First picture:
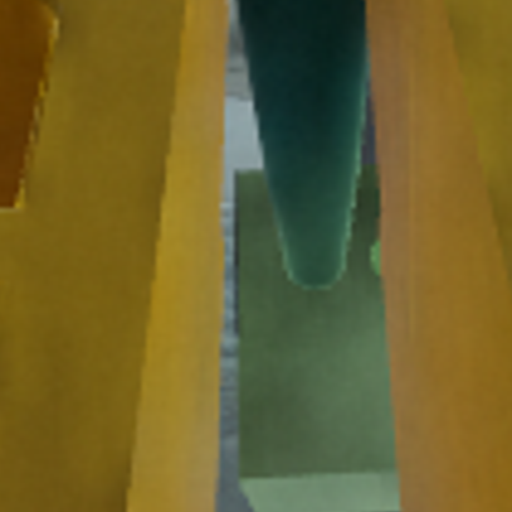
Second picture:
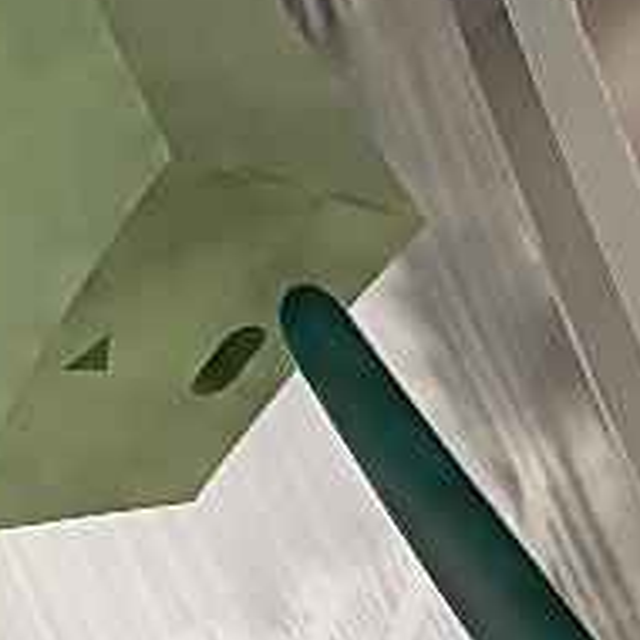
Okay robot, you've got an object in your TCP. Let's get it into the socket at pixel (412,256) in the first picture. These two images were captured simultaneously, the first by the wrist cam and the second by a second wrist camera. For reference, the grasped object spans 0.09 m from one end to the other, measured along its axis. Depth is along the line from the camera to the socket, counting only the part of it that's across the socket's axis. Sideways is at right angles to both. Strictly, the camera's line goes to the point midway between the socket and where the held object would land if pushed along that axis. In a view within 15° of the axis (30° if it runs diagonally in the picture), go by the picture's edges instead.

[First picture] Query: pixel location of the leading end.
(315, 275)

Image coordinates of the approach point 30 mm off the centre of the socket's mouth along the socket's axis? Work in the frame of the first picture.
(427, 162)

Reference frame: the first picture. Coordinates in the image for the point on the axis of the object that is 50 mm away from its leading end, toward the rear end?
(305, 56)

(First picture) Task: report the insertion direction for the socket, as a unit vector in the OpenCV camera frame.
[-0.04, 0.45, 0.89]

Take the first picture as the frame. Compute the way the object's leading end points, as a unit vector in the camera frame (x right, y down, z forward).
[-0.05, 0.50, 0.87]

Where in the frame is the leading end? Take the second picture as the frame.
(293, 293)

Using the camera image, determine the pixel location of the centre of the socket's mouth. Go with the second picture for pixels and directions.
(228, 361)

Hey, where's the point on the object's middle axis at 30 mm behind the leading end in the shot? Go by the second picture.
(515, 616)

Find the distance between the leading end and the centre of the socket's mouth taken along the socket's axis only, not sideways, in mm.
2.2 mm

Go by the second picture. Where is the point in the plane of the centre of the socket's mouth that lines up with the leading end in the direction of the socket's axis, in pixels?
(281, 273)

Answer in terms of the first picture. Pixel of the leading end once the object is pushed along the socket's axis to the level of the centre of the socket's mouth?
(316, 280)

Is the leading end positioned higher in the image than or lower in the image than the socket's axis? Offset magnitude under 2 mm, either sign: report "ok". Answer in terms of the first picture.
lower

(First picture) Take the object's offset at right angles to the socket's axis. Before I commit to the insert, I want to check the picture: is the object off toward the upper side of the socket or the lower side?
It's off toward the lower side in the picture.

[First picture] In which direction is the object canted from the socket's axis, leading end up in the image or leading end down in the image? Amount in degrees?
down, 3°
